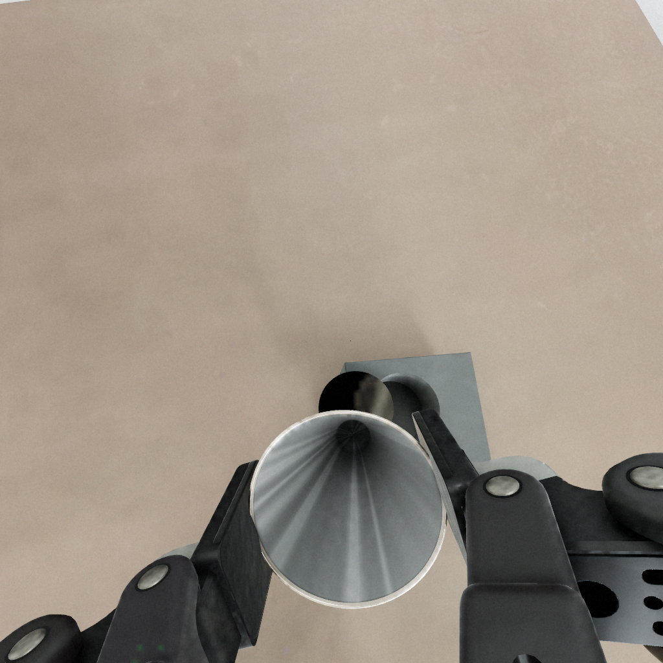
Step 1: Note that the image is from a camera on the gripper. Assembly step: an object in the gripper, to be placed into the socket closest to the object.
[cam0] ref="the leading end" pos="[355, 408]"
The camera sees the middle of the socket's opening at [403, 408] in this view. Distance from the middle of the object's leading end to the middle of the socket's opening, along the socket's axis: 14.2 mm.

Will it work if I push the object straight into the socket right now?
Not yet. Swing the object's tail end 7° to the right and 15° toward the top of the picture, pivoting on its leading end. Move the object 28.9 mm to the right and 0.7 mm toward the top of the picture. Then slide it straight in.

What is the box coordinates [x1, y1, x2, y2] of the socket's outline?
[368, 372, 439, 446]

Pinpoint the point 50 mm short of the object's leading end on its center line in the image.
[353, 433]

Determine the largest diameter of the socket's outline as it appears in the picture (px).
75 px

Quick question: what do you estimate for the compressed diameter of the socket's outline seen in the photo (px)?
71 px

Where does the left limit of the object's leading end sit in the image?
[318, 407]

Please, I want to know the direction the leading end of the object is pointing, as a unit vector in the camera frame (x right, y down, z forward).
[0.08, -0.01, 1.00]

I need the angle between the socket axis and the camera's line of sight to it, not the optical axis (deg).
13°

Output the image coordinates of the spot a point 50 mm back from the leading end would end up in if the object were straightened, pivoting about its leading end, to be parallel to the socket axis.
[368, 399]

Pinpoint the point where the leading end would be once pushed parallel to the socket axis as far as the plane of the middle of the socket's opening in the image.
[353, 410]
